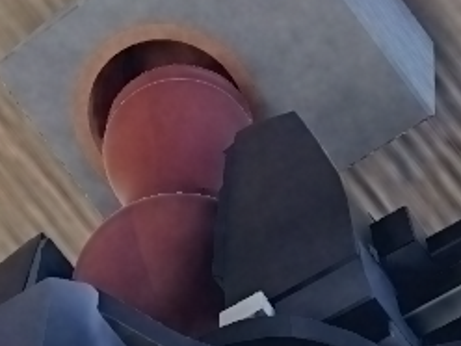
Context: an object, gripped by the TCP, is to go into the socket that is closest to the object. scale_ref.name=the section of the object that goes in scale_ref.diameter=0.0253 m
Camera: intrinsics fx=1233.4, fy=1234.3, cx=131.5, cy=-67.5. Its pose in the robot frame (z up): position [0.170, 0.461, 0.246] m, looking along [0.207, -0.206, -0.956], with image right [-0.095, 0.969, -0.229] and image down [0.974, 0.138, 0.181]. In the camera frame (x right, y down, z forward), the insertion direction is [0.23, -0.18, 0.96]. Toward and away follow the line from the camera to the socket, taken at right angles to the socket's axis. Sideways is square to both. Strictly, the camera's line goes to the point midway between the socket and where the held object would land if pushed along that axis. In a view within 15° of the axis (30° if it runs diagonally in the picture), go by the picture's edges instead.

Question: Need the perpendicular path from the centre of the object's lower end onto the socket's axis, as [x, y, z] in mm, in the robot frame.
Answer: [0.1, -3.3, 0.0]

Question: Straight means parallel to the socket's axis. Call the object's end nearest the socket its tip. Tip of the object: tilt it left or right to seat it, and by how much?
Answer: Right by 14°

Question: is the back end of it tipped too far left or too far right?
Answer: right

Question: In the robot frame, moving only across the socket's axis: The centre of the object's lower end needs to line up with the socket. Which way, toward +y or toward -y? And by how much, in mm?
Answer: 3.3 mm -y

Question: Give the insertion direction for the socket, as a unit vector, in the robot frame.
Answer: [0.00, 0.00, -1.00]

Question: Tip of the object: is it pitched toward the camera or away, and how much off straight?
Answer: Toward, 2°

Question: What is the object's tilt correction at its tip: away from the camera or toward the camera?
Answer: The tip needs 2° away from the camera.

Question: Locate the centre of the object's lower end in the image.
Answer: (179, 128)

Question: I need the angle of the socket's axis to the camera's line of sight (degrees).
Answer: 22

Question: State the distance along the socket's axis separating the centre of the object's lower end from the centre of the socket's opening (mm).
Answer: 4.4

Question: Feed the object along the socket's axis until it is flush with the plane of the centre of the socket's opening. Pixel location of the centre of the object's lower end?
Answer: (184, 120)

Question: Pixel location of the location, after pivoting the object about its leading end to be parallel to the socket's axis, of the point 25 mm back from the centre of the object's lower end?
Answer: (147, 184)
